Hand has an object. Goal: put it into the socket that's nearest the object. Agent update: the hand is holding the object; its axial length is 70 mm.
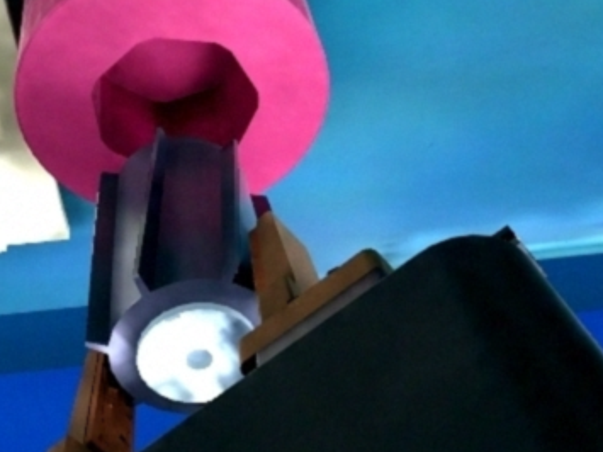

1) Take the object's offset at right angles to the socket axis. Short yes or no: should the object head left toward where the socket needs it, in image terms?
No
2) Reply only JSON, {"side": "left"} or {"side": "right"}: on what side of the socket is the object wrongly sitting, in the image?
{"side": "left"}
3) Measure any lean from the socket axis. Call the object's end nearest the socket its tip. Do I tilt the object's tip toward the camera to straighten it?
Yes.
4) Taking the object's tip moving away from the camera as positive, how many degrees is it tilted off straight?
12.8°
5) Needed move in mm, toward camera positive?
13.3 mm
